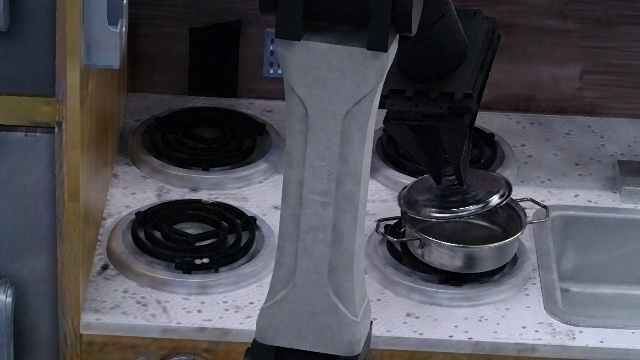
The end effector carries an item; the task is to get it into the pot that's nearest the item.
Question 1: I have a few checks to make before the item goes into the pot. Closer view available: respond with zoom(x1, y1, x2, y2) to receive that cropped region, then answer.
zoom(270, 50, 550, 330)
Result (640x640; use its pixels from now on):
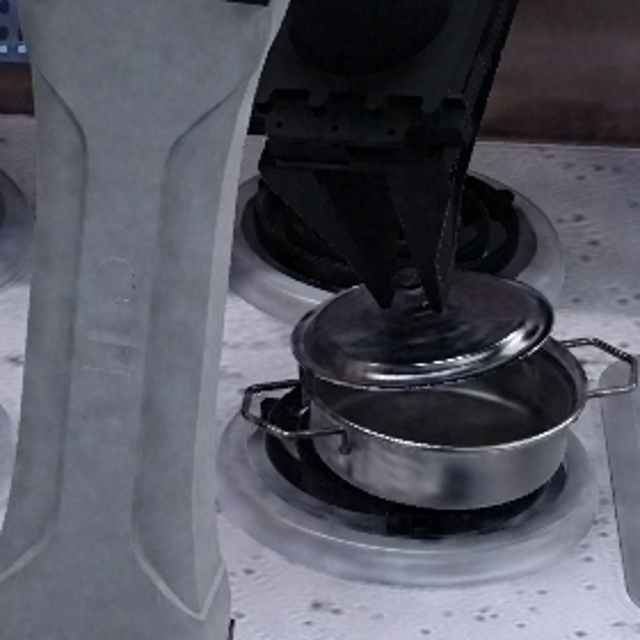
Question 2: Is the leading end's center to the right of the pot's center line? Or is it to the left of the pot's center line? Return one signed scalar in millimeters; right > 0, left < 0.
-8.6
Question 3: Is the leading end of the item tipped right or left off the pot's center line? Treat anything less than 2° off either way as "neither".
right
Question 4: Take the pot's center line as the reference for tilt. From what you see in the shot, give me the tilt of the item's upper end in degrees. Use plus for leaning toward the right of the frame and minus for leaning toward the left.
-11°
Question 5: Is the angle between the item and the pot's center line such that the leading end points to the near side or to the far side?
near side
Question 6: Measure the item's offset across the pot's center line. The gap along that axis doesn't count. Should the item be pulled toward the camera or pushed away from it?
pulled
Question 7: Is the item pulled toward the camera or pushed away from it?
pushed
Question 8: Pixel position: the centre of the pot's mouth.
[443, 374]
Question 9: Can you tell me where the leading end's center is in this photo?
[422, 330]
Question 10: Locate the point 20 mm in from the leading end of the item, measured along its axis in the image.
[415, 278]
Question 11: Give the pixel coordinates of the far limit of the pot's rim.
[449, 307]
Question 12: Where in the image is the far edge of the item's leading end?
[429, 274]
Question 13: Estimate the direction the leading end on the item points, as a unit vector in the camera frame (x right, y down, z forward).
[0.14, 0.90, 0.42]
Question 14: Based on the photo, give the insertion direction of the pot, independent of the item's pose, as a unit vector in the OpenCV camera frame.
[-0.05, 0.87, 0.48]
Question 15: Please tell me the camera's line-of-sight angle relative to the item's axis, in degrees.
64°
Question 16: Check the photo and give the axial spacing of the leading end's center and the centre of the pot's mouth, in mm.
11.7 mm
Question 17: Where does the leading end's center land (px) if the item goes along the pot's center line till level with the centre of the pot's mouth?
[419, 360]
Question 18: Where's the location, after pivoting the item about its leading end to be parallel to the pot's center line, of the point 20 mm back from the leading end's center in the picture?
[427, 280]
